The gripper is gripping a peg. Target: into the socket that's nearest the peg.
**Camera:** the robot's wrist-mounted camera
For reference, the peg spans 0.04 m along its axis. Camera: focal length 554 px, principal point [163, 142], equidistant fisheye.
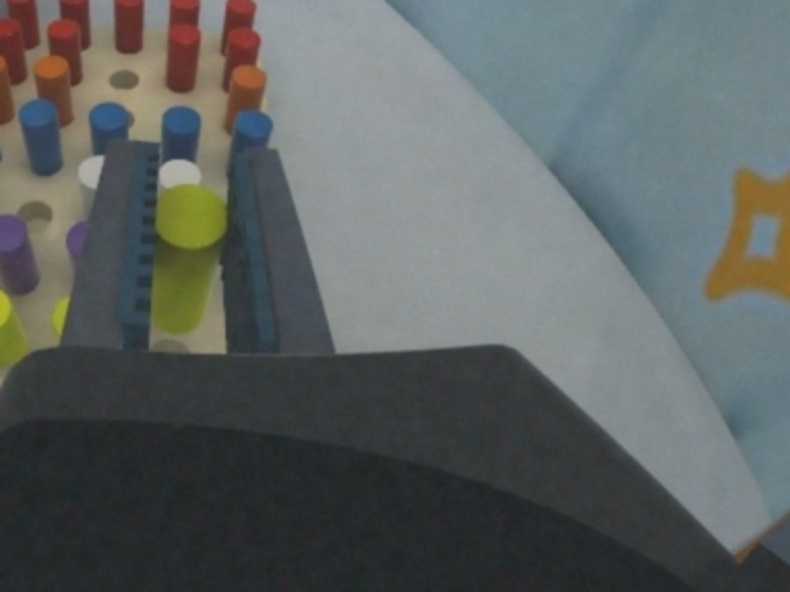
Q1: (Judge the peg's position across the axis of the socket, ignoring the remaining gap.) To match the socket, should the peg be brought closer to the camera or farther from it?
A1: Farther
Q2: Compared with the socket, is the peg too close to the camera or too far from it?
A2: Too close
